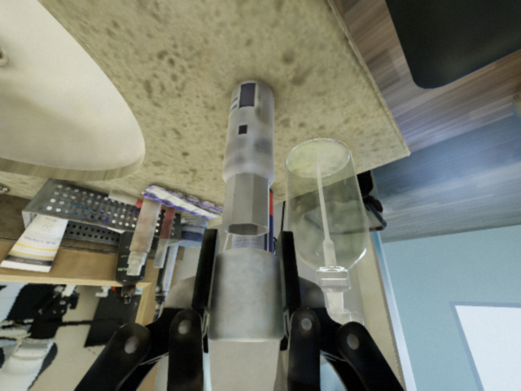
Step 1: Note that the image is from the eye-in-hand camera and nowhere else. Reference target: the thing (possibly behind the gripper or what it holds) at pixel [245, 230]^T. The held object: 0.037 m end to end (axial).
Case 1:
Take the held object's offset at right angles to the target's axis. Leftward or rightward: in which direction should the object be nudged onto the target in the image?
Leftward
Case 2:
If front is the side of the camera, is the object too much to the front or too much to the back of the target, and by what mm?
Too much to the front, 6.4 mm.
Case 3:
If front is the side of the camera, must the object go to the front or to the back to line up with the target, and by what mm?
To the back, 6.4 mm.
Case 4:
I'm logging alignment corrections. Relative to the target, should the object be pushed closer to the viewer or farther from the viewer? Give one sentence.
It should be pushed farther from the viewer.
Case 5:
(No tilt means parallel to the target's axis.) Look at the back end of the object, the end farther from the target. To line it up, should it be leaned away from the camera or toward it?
Away
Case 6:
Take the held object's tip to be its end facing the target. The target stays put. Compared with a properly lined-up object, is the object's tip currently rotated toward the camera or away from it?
The tip is rotated 11° away from the camera.
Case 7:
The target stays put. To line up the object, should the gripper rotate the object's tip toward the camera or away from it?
Rotate the tip 11° toward the camera.
